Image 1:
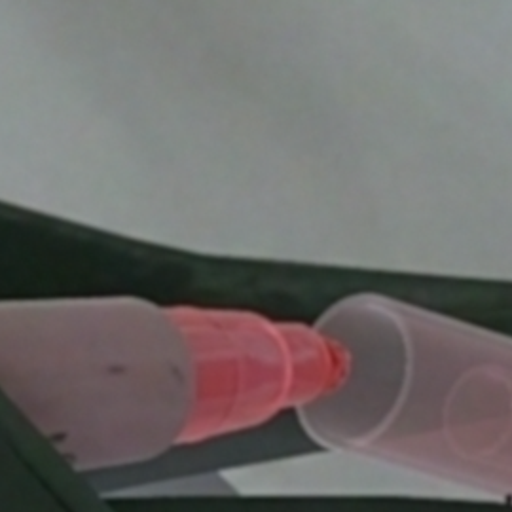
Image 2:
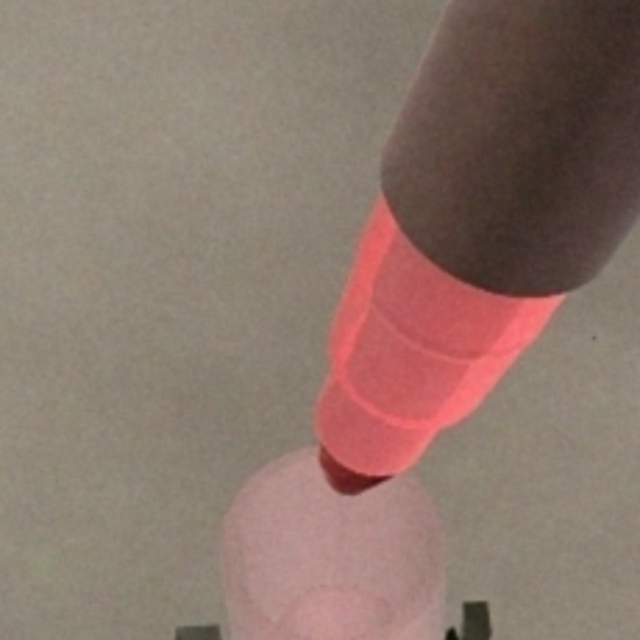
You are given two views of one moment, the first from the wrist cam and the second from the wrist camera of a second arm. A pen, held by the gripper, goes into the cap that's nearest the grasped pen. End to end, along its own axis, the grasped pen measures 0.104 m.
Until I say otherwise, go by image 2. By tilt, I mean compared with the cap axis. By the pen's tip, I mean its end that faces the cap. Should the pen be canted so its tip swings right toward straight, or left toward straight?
Right
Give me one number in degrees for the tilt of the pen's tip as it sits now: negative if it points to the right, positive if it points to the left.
+17°
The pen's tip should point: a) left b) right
b
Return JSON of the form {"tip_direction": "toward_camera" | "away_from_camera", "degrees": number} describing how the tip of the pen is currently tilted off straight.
{"tip_direction": "toward_camera", "degrees": 5}
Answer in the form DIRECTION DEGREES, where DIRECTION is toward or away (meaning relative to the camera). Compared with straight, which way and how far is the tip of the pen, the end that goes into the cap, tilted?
toward 5
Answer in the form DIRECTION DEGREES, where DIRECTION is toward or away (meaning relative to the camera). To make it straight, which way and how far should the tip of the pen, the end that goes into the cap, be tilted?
away 5
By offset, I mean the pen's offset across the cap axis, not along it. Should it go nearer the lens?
Yes
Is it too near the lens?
No
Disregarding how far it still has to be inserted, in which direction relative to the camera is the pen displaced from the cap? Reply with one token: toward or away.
away
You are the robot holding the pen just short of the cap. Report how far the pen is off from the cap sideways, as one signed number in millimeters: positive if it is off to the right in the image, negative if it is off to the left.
+0.8 mm
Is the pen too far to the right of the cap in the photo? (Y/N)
Y
